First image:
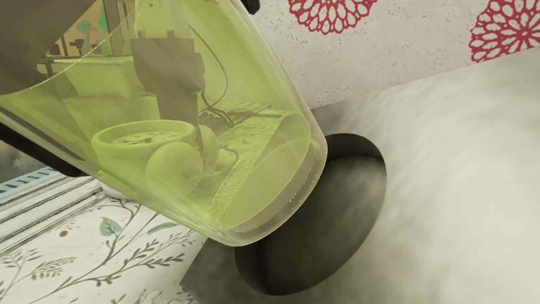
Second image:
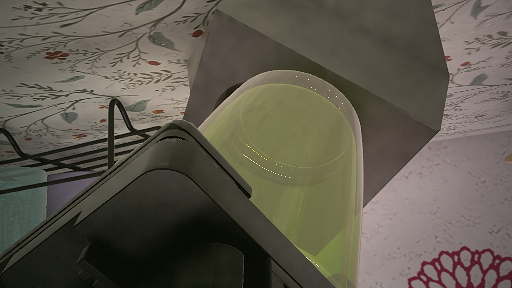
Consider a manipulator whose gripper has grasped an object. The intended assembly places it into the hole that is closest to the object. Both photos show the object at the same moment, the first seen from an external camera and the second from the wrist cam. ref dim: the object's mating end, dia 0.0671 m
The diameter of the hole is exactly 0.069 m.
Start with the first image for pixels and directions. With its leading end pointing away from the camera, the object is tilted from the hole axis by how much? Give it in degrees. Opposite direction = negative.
-4

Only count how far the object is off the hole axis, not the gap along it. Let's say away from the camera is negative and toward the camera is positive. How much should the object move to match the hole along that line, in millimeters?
+18.5 mm

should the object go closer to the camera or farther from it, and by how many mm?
closer to the camera, 18.5 mm
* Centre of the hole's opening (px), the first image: (299, 201)
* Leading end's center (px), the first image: (270, 184)
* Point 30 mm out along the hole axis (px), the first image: (245, 152)
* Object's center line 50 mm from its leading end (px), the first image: (181, 101)
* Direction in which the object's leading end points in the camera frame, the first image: [0.67, 0.66, 0.35]
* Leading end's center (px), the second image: (294, 124)
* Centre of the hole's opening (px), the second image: (275, 137)
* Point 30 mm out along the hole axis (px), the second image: (252, 180)
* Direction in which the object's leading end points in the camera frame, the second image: [0.31, -0.64, 0.70]
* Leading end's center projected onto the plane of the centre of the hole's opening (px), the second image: (297, 119)
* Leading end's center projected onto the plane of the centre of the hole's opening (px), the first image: (276, 189)

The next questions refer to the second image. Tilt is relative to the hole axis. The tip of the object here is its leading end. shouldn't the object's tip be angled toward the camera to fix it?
yes

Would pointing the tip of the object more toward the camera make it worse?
No
